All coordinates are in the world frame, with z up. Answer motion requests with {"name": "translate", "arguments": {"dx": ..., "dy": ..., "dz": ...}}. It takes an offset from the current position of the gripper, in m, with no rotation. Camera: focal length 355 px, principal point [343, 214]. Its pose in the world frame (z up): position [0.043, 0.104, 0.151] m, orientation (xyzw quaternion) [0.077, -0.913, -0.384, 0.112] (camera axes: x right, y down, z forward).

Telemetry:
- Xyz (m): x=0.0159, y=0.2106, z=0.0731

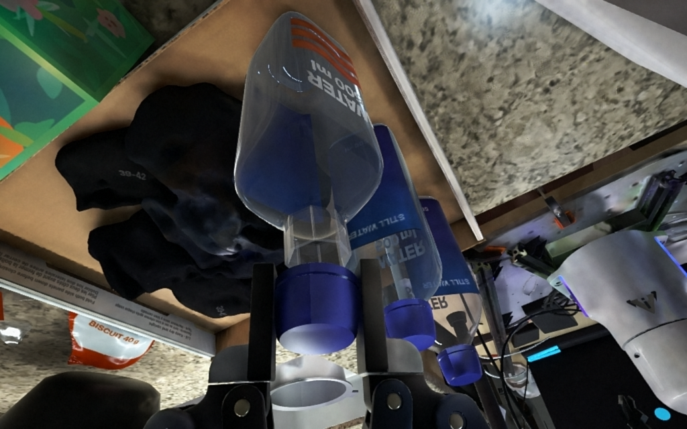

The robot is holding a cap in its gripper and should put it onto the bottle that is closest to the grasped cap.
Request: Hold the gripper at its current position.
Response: {"name": "translate", "arguments": {"dx": 0.0000, "dy": 0.0000, "dz": 0.0000}}
